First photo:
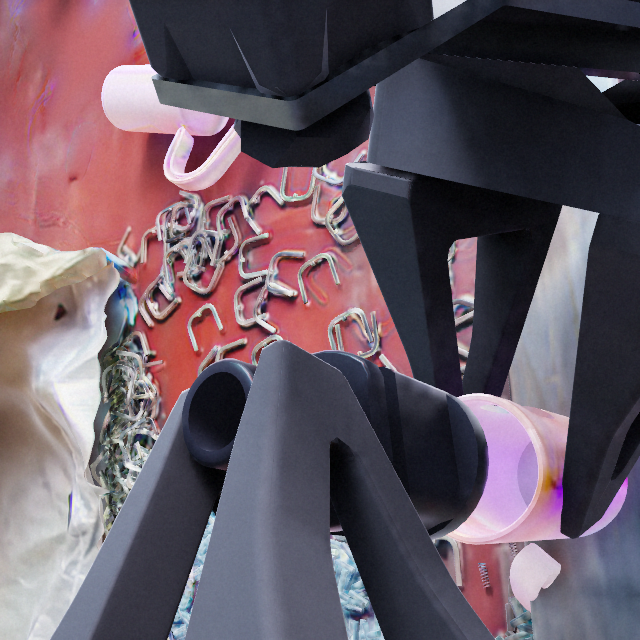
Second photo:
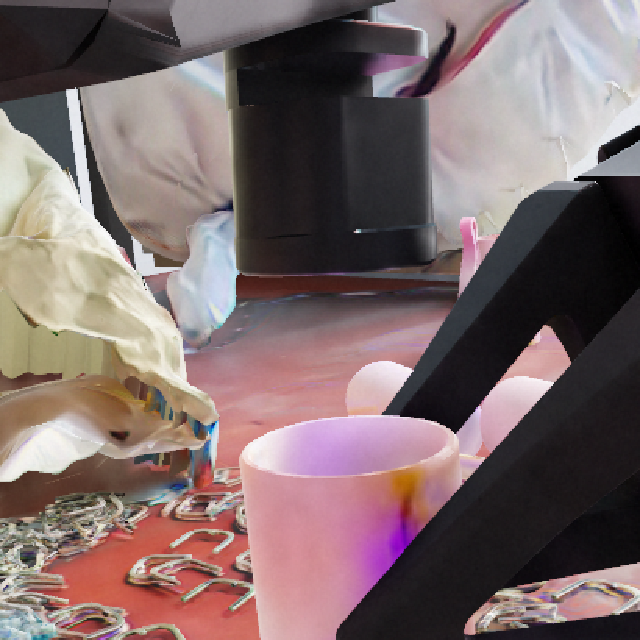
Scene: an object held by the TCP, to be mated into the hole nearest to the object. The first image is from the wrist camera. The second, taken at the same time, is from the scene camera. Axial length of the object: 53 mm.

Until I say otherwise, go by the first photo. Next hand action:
Tilt the object's back end 4 degrees down in the image, pivoting on its leading end. Move the object 2.2 mm farther from the camera. Then push it straight in.
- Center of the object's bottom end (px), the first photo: (421,463)
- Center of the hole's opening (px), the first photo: (472,467)
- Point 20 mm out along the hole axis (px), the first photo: (426,462)
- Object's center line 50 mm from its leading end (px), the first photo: (230,414)
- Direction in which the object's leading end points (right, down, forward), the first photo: [0.61, 0.27, 0.75]
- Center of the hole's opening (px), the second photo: (346,444)
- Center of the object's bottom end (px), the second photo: (335,268)
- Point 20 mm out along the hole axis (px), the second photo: (332,307)
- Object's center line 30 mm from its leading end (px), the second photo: (324,46)
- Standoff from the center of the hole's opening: 25.7 mm
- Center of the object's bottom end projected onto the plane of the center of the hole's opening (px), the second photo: (353,447)
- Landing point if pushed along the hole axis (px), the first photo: (482,469)
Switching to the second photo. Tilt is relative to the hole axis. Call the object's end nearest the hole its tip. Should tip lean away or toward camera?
away
